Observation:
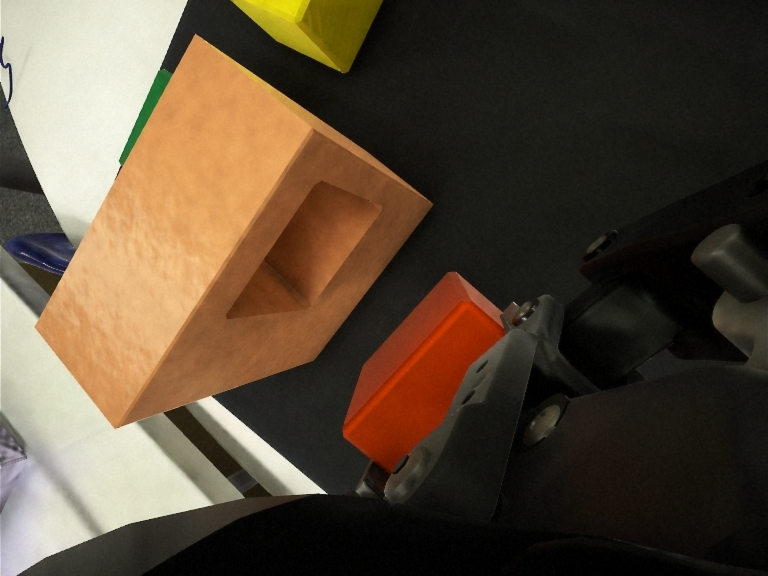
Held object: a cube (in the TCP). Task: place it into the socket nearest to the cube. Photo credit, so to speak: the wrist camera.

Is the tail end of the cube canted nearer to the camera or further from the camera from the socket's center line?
further
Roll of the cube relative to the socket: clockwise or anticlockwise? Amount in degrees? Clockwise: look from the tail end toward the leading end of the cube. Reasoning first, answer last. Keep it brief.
Across its leading end, its midline runs from (351, 394) to (456, 280)
Matched to the socket, that would run from (352, 392) to (456, 281)
So it's rolled about 3° clockwise
Answer: clockwise, 3°
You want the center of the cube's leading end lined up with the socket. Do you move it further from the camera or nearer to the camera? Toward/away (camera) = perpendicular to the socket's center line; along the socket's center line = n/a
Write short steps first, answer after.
Leading end at (402, 339), socket at (312, 256)
Gap along the axis ≈ 41.3 mm
Pushed straight in, it lands at (310, 255)
Its miss has a component of 2.8 px nearer to the camera
Scale that way ≈ 1.26 px/mm
Offset = 2.8 / 1.26 = 2.2 mm
Answer: further
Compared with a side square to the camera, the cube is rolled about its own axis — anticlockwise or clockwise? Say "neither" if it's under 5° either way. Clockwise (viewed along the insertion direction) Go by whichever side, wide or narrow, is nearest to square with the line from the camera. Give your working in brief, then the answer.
Across its leading end, its midline runs from (351, 394) to (456, 280)
Square to the camera, that would run from (350, 401) to (453, 278)
So it's rolled about 15° anticlockwise
Answer: anticlockwise
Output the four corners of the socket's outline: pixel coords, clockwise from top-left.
(318, 178), (384, 207), (309, 309), (222, 319)
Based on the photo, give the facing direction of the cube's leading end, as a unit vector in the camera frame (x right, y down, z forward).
[-0.76, -0.65, -0.07]
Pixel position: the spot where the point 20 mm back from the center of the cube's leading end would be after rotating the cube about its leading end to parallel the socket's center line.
(451, 385)
